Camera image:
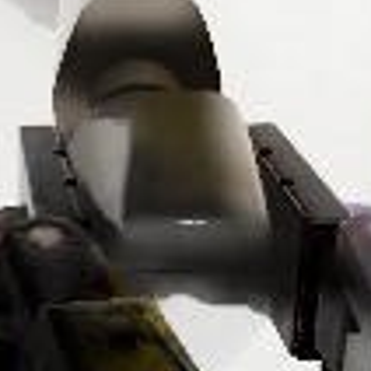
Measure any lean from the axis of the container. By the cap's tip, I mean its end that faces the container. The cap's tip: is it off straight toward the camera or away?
Toward, by 26.7°.

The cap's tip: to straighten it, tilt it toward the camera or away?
Away, by 26.7°.

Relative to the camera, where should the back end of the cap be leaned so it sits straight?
Toward the camera

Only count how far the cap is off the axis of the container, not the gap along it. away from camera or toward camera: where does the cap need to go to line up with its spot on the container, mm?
toward camera, 2 mm
